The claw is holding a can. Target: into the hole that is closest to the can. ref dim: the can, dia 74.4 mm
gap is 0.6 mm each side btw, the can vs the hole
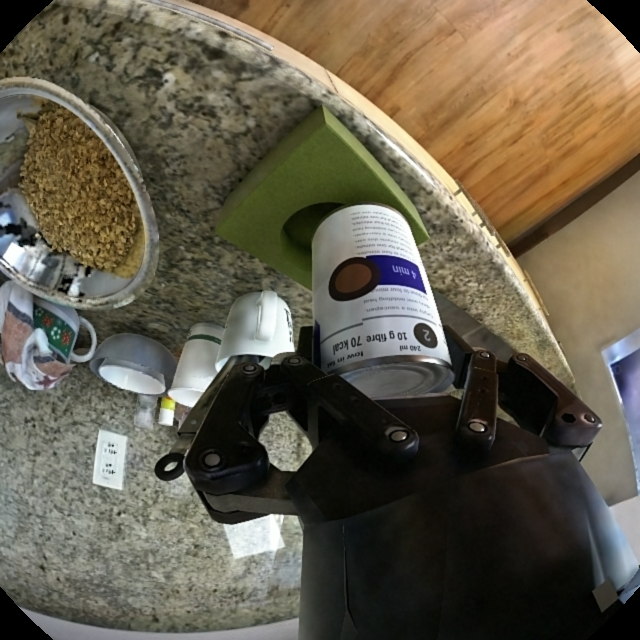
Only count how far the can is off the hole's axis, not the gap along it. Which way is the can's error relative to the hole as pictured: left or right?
Right
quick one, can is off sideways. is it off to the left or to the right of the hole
to the right
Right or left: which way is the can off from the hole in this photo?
It's off to the right.
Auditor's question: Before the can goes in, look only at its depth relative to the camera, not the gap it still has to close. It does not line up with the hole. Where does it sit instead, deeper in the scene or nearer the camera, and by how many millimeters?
Nearer the camera, 6.6 mm
